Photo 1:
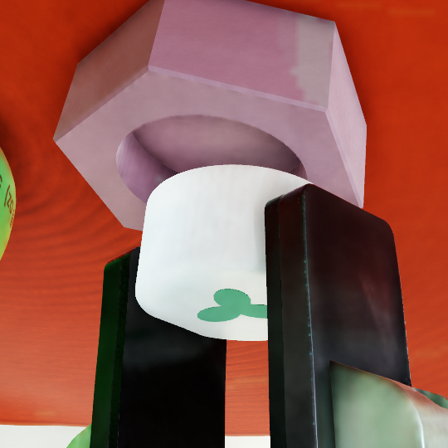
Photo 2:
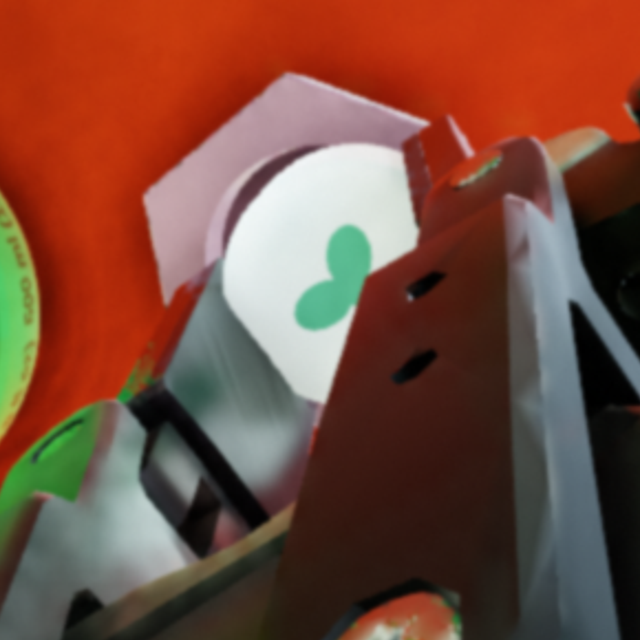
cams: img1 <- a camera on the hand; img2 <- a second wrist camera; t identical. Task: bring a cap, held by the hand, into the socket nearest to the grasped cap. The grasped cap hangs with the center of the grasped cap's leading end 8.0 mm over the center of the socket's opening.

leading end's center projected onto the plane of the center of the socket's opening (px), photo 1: (249, 171)
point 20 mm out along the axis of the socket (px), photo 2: (293, 283)
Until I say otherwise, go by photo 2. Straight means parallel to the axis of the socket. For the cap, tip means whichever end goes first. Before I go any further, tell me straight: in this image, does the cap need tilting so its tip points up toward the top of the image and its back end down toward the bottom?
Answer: No
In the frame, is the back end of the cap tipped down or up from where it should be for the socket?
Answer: down
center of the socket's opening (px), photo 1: (211, 176)
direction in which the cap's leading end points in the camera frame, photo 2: [-0.01, -0.18, 0.98]
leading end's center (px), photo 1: (243, 212)
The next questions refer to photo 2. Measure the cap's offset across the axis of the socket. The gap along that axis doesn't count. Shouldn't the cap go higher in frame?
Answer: No
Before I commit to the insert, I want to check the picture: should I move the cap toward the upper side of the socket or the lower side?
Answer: Move it toward the lower side in the picture.
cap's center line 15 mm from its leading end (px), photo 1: (237, 301)
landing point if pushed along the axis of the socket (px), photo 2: (365, 248)
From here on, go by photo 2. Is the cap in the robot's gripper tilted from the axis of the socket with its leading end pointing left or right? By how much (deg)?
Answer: left, 2.4°
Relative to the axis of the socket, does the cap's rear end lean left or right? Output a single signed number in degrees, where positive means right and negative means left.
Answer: 2.4
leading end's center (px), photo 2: (359, 256)
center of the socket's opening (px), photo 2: (318, 260)
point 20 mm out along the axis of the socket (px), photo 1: (192, 283)
